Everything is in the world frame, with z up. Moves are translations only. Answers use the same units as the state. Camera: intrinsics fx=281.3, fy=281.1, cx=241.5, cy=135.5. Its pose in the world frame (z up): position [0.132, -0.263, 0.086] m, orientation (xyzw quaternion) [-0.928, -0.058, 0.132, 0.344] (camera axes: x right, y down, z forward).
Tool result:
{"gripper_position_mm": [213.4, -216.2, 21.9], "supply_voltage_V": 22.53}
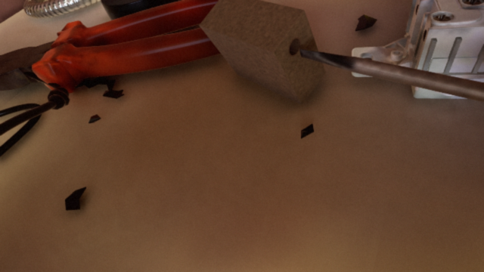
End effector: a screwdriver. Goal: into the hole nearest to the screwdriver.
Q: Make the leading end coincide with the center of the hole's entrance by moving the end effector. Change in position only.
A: [-2.0, 1.1, 2.0]
